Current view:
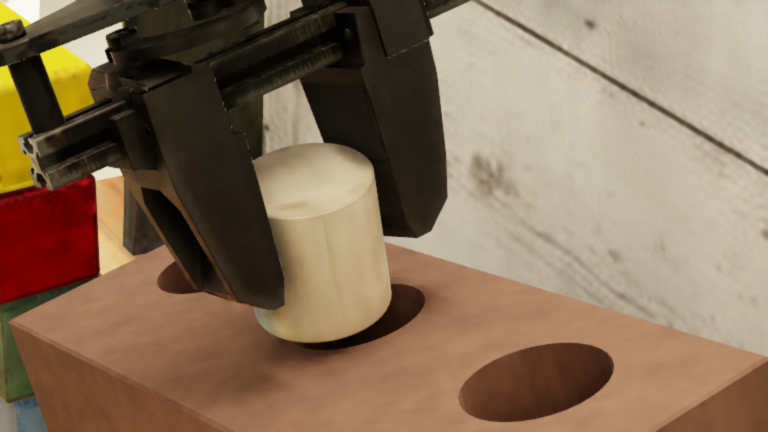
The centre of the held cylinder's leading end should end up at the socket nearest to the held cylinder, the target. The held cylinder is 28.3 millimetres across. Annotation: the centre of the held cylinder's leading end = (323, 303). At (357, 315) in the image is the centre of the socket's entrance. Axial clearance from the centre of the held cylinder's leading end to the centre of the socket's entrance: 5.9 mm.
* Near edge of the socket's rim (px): (365, 343)
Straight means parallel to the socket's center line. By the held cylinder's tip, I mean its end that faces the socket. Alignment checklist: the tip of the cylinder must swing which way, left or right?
right
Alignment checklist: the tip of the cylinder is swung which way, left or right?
left
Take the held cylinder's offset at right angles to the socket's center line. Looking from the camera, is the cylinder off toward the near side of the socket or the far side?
Near side
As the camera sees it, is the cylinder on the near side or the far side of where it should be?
the near side
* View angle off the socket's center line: 67°
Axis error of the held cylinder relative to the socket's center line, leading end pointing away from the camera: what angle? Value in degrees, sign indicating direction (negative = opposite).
12
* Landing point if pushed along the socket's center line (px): (331, 328)
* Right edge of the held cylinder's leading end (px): (390, 289)
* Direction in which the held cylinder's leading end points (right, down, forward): [0.12, 0.84, 0.53]
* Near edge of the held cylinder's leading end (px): (333, 342)
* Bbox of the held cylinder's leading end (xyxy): [255, 264, 391, 343]
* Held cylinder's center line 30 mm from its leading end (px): (302, 179)
